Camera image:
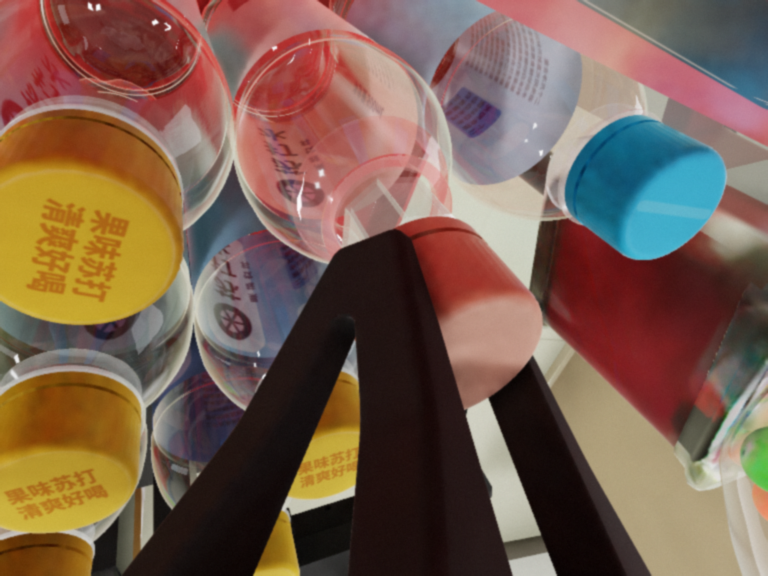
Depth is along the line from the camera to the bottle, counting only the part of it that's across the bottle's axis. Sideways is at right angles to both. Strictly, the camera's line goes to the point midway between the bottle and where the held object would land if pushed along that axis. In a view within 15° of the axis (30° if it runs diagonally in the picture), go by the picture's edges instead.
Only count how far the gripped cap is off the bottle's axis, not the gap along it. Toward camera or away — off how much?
4 mm toward the camera.

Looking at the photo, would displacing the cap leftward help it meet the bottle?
No

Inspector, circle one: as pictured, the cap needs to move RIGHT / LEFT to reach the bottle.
Right

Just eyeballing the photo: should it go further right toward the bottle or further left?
It should go further right.

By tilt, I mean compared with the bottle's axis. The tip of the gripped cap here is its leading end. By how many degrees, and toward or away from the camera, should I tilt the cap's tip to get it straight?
4.8 degrees, away from the camera.
